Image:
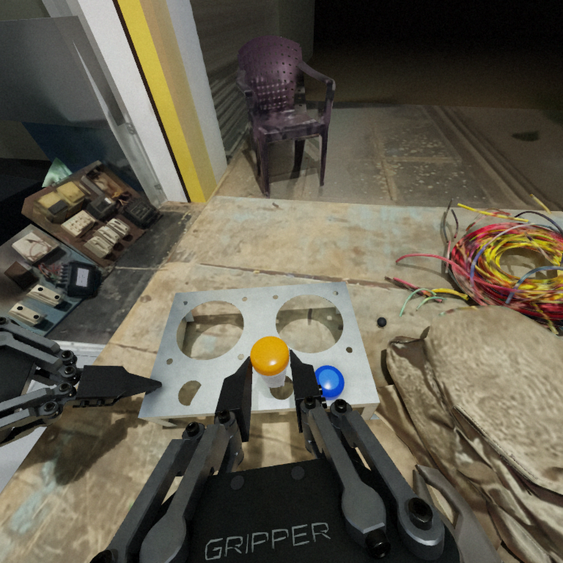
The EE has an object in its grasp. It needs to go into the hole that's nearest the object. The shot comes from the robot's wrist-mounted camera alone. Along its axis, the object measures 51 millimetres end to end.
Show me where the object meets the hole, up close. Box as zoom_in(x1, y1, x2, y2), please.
zoom_in(220, 330, 320, 430)
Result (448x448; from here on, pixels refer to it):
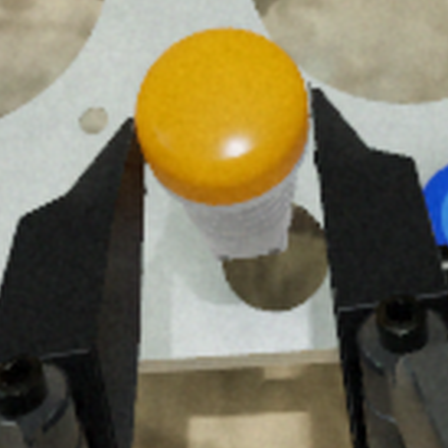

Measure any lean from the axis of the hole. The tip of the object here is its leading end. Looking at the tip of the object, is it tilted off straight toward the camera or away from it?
Toward
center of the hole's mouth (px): [275, 254]
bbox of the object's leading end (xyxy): [210, 195, 288, 264]
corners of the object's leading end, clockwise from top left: [210, 204], [282, 195], [288, 256], [212, 264]
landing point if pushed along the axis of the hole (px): [254, 260]
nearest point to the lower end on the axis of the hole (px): [270, 222]
